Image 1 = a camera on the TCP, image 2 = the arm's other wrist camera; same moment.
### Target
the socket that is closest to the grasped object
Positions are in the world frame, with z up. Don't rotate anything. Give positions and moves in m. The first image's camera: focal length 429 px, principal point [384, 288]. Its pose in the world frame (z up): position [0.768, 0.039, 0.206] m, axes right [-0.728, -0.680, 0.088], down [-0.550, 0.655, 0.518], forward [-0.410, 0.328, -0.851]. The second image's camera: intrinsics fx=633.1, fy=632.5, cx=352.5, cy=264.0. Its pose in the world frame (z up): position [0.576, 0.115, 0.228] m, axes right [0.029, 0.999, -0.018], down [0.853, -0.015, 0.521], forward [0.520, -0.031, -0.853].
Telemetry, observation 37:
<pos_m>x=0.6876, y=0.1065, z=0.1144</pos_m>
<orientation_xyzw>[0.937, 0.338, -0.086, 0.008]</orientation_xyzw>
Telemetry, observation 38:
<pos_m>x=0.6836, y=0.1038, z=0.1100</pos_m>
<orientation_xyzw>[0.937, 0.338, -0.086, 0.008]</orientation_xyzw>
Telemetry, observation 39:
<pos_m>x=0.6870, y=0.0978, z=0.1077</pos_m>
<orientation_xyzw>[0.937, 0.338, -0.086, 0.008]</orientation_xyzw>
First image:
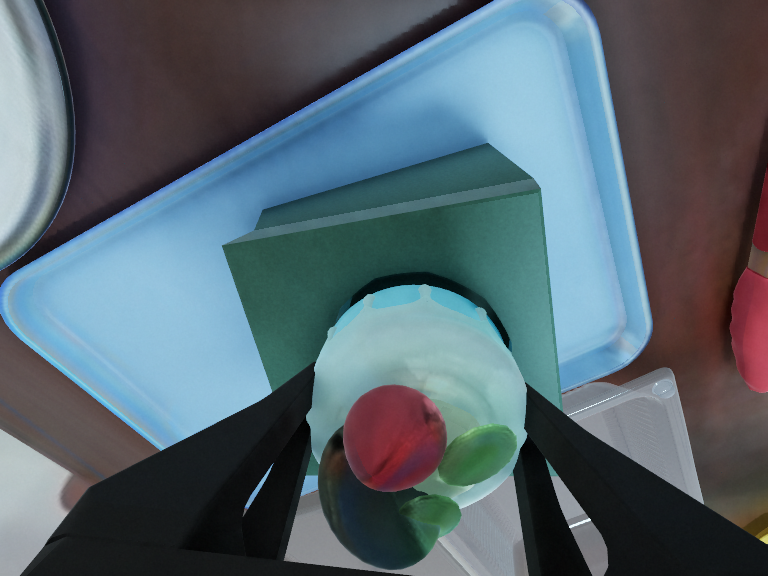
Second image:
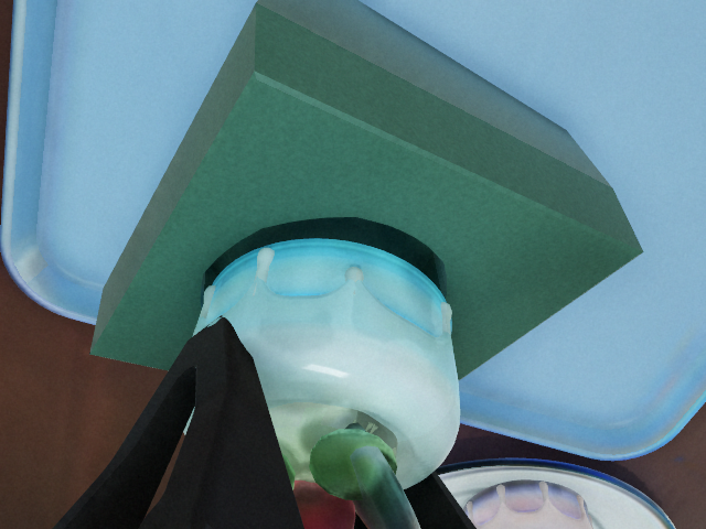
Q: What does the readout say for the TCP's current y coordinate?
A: 0.0978
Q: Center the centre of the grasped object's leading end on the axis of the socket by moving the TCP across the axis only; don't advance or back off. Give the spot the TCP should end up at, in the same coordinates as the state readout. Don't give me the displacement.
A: x=0.6873, y=0.0975, z=0.1076
